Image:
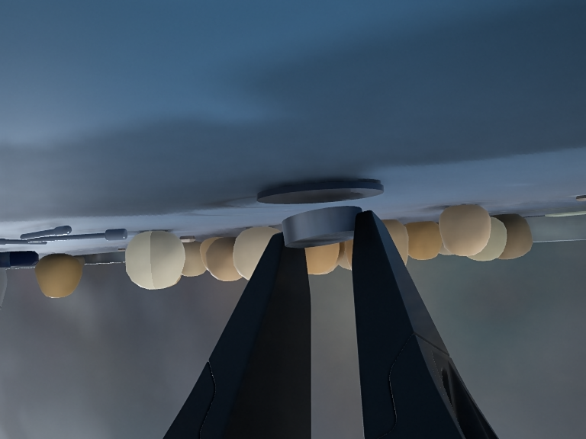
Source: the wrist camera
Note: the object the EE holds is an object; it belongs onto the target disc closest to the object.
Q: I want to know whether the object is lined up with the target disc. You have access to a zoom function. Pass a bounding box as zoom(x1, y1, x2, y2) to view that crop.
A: zoom(210, 90, 460, 340)
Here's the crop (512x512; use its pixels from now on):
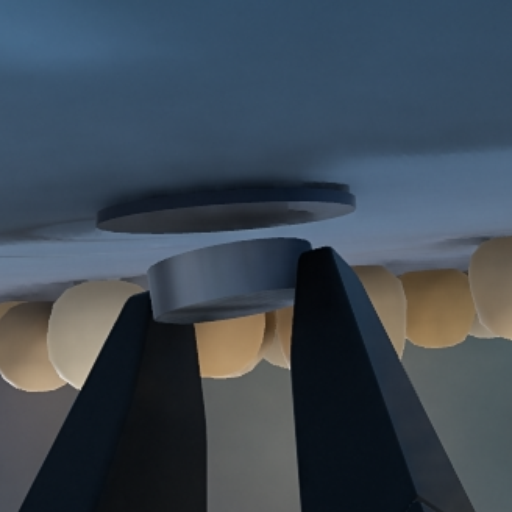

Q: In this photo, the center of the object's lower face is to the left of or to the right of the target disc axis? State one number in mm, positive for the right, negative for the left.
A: 0.1

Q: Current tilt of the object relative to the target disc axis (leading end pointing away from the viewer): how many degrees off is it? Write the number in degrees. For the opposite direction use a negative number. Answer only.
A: 7

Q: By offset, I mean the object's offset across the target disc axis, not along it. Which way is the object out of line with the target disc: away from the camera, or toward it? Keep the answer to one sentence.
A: It is out of line away from the camera.

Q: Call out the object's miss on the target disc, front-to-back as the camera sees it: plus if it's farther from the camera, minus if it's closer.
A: +4.7 mm

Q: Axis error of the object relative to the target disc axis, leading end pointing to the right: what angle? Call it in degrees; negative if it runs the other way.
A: -6

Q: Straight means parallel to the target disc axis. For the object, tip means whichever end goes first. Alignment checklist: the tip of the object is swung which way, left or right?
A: left

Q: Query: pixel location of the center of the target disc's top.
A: (225, 219)

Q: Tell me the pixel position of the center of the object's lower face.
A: (228, 259)

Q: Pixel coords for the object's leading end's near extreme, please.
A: (226, 242)

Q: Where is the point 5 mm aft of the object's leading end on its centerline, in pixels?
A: (235, 299)

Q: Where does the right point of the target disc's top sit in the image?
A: (355, 210)

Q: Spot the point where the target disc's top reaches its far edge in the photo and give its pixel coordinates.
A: (226, 231)

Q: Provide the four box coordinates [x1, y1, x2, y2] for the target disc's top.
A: [97, 201, 355, 234]

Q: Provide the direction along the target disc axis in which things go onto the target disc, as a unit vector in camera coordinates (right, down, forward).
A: [-0.07, -1.00, 0.06]

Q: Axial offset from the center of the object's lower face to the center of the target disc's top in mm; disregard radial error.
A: 4.3 mm

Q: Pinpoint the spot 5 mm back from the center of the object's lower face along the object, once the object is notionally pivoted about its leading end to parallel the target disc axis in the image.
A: (231, 300)

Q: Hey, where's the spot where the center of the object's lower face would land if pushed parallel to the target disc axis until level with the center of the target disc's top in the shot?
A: (226, 223)
